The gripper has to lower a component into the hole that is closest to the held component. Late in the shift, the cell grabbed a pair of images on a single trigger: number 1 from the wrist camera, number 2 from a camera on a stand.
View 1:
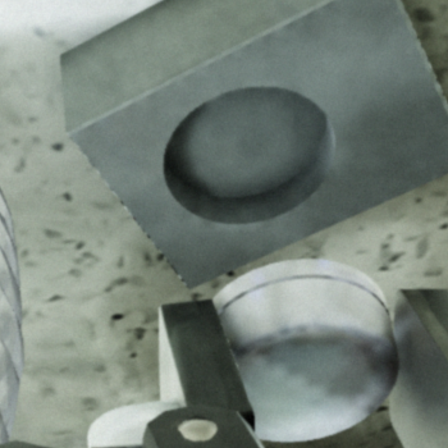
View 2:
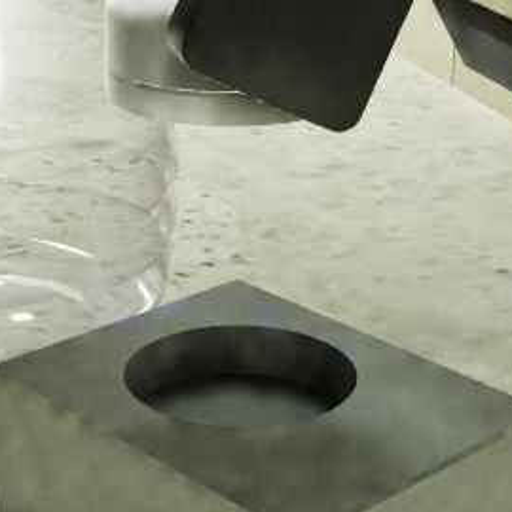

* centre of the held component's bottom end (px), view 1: (291, 325)
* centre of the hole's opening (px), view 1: (249, 158)
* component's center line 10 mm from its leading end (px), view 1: (303, 377)
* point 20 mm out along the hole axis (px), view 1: (269, 241)
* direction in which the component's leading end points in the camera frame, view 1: [-0.08, -0.73, 0.68]
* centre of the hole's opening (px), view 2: (240, 372)
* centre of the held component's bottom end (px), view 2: (230, 96)
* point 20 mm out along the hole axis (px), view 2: (243, 222)
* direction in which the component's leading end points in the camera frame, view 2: [-0.02, 0.91, 0.42]
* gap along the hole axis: 3.58 cm
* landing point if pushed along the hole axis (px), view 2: (226, 376)
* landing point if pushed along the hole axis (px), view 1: (252, 167)
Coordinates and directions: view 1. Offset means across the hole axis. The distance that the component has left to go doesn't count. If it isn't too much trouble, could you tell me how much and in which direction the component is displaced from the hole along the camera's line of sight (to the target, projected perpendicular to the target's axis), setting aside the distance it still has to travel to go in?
2.1 mm away from the camera
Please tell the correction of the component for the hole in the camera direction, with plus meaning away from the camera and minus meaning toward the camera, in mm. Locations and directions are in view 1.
-2.1 mm
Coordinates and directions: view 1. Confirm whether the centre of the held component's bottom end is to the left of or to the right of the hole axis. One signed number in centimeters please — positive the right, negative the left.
0.02
